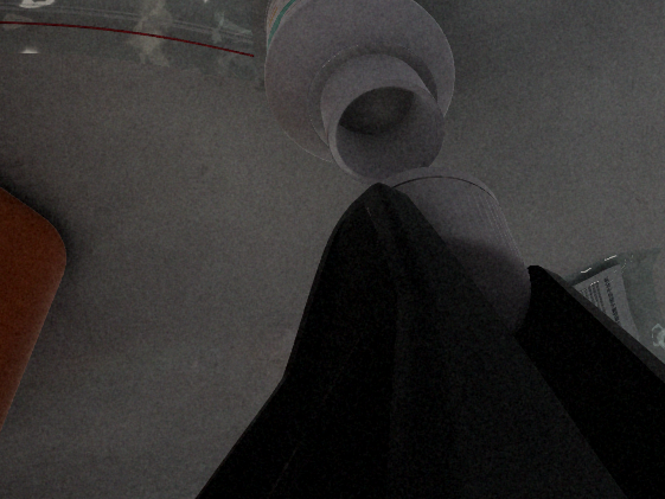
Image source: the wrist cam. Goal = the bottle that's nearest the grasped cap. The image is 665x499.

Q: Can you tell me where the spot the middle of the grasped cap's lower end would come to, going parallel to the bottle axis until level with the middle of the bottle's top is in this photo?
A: [402, 182]
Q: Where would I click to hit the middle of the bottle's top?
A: [388, 134]
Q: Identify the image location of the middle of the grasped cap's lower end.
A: [424, 235]
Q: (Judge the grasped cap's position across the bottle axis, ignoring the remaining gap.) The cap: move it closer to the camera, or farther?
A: Closer
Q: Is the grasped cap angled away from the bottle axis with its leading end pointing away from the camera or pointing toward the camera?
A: Toward
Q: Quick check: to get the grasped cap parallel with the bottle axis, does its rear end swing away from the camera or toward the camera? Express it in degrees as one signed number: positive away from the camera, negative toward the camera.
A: -5
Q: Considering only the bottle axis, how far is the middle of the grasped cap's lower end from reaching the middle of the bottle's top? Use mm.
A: 22.1 mm
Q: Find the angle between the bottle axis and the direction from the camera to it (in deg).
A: 23 degrees
